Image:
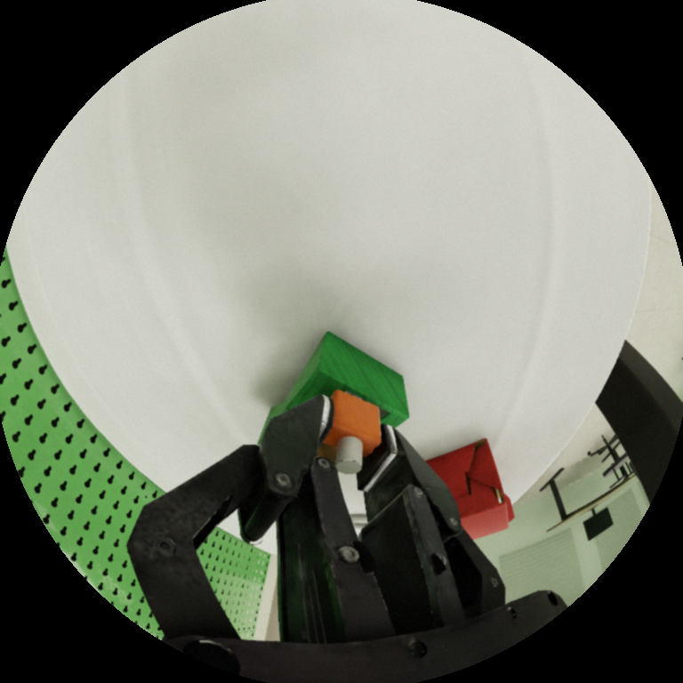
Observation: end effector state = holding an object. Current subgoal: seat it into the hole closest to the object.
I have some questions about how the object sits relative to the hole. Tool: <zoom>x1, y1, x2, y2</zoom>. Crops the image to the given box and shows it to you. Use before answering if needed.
<zoom>280, 350, 440, 510</zoom>
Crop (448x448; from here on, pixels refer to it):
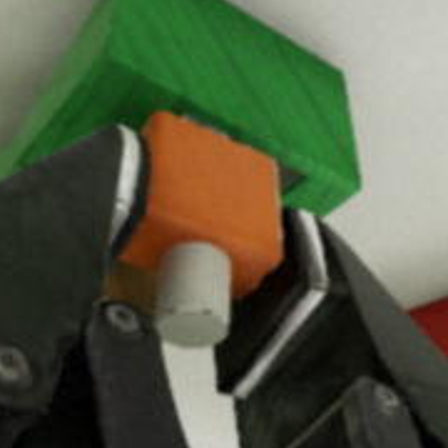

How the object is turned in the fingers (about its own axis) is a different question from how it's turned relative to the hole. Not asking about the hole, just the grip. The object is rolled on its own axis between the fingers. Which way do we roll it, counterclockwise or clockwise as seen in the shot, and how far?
Clockwise, 3°

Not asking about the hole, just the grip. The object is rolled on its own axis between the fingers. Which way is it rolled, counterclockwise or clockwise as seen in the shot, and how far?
Counterclockwise, 3°

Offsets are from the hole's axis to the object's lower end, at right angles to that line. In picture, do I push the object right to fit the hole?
Yes

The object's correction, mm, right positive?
4 mm

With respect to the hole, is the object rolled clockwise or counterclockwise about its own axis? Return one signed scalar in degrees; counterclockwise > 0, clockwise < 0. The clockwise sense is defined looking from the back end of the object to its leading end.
7

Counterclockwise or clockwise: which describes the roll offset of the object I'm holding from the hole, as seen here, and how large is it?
Counterclockwise, 7°.

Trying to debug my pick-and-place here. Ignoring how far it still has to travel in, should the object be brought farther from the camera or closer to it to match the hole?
Farther

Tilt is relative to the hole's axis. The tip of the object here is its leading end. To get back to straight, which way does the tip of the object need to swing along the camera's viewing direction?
Toward the camera

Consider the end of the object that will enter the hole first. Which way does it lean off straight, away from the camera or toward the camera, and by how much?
Away from the camera, 6°
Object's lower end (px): (201,155)
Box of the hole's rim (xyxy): [136, 115, 305, 220]
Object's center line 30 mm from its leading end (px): (193,295)
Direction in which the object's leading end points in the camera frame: [0.07, -0.44, 0.90]
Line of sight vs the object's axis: 41 deg
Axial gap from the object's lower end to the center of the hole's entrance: 3 mm
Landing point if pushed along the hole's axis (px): (202,142)
